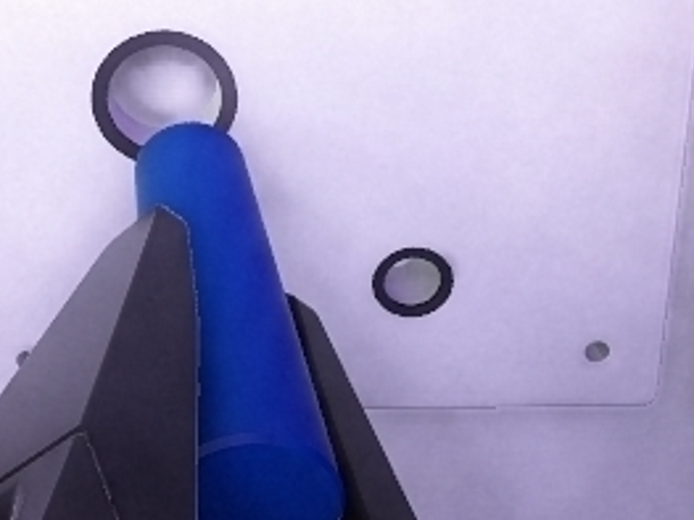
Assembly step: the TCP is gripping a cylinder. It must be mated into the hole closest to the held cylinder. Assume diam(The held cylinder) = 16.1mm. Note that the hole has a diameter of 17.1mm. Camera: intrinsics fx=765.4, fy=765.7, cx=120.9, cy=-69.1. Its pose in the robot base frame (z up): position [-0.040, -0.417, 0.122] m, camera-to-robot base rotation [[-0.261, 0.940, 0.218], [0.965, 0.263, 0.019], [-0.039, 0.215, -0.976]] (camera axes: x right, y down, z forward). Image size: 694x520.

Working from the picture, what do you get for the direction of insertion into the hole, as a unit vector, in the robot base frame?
[0.00, 0.00, -1.00]

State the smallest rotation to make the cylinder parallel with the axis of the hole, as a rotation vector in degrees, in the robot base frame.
[4, -3, 0]

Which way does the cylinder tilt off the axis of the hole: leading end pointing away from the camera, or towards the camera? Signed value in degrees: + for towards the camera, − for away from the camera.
4

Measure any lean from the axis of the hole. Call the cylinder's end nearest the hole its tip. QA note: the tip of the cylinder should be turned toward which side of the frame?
Right

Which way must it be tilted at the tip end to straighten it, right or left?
right

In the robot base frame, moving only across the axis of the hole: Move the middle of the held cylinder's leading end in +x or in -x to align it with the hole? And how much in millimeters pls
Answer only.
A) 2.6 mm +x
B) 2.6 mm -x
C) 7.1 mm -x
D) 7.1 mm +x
C

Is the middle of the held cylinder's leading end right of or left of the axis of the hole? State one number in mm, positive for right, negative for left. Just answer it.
3.1

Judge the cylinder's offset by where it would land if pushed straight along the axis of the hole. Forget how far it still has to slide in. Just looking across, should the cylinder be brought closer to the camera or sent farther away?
closer

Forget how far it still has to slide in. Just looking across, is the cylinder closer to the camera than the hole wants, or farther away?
farther away
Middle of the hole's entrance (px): (164,99)
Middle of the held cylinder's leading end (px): (189,169)
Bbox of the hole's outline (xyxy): [107, 45, 221, 152]
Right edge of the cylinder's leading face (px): (245,165)
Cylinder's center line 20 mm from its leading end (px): (206,266)
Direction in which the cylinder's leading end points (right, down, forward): [-0.02, -0.29, 0.96]
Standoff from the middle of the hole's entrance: 5.2 mm
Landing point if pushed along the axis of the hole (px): (188,151)
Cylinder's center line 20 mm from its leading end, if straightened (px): (197,256)
